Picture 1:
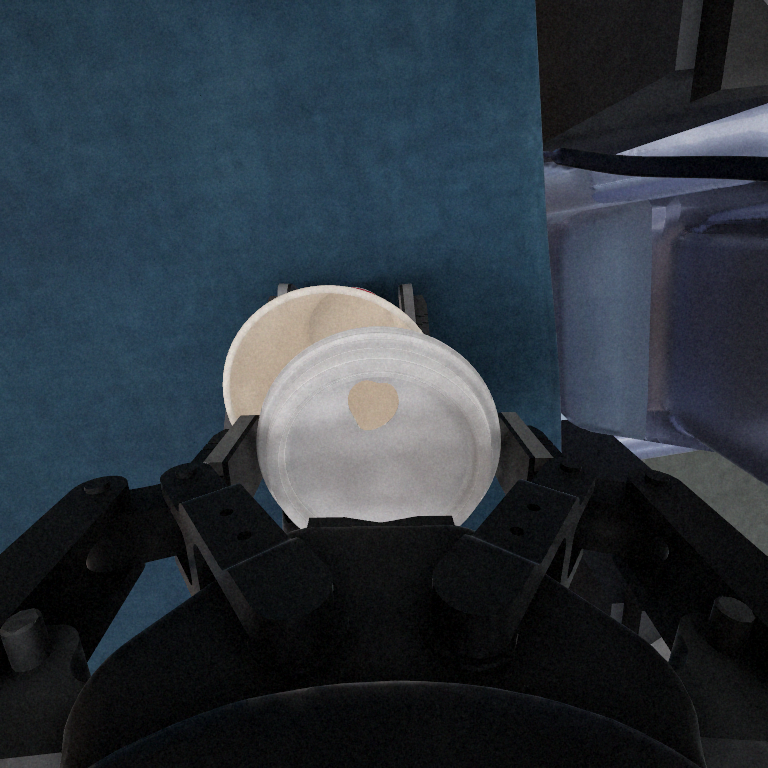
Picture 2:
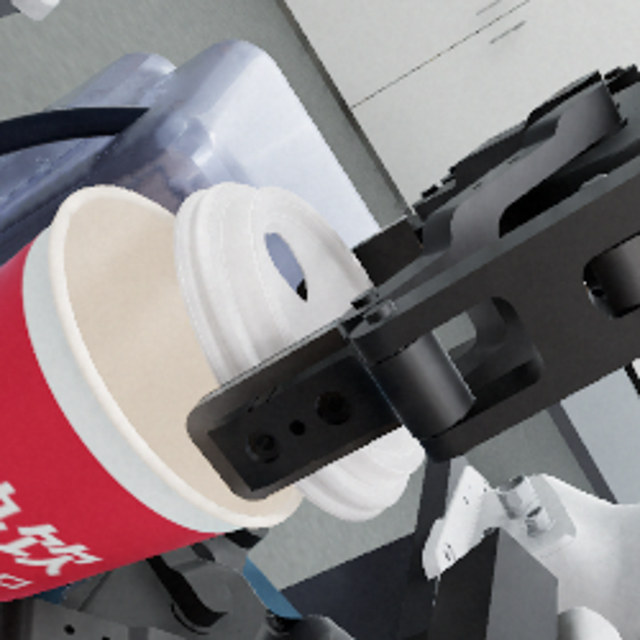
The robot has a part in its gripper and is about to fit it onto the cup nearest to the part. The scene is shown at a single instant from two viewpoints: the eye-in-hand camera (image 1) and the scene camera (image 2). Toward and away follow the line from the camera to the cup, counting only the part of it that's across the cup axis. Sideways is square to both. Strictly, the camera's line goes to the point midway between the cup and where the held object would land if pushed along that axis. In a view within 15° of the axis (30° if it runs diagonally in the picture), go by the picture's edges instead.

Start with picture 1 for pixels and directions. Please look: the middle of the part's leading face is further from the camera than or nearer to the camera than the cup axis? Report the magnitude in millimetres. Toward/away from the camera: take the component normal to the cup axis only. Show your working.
Picture 1: leading end at (379, 444), cup at (332, 397)
Picture 2: leading end at (297, 358), cup at (203, 356)
Let g be the gap along the axis, d the offset away from picture 1's camera, and s the offset to the right in picture 1
s ≈ 18.5 mm
In picture 1 it looks 10.9 mm out along the axis: 0.39 g + 0.91 d - 0.15 s = 10.9
In picture 2 it looks 18.4 mm out along the axis: 0.88 g - 0.01 d + 0.47 s = 18.4
Solving: g = 11.1 mm, d = 10.3 mm
Answer: 10.3 mm further
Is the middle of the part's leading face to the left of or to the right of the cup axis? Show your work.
Leading end at (379, 444), cup at (332, 397)
Gap along the axis ≈ 11.1 mm
Pushed straight on, it lands at (379, 430)
Its miss has a component of 50.7 px to the right
Scale that way ≈ 2.74 px/mm
Offset = 50.7 / 2.74 = 18.5 mm
Answer: Right
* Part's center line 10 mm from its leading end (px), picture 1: (379, 459)
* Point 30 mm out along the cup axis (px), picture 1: (321, 435)
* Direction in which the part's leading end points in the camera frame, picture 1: [-0.02, -0.34, 0.94]
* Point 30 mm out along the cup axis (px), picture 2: (316, 295)
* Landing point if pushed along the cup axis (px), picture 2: (259, 378)
